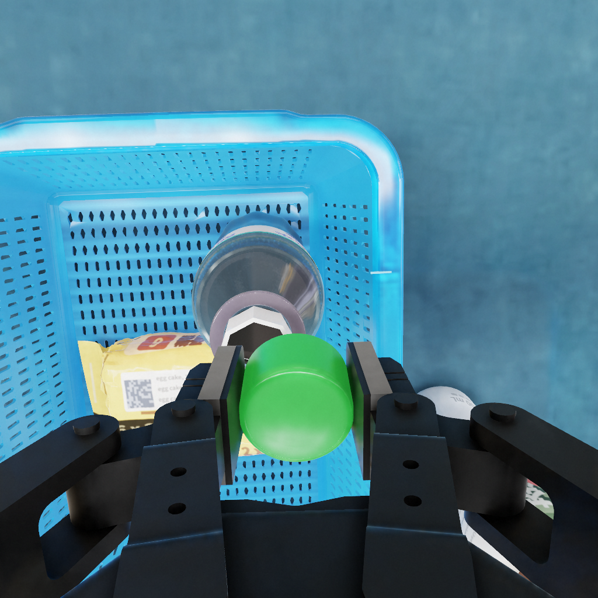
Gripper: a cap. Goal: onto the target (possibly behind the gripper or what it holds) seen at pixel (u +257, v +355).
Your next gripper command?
Tilt the cap's tail end 3.9° right and 10.8° toward the camera, pivoting on its leading end. Move the cap 11 mm left and 3 mm toward the camera. Then push it straight on.
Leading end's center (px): (296, 379)
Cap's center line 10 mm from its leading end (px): (296, 399)
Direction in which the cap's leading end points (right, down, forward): [-0.01, -0.40, 0.92]
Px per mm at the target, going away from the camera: 3.0
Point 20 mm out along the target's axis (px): (257, 378)
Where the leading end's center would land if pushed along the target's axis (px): (292, 361)
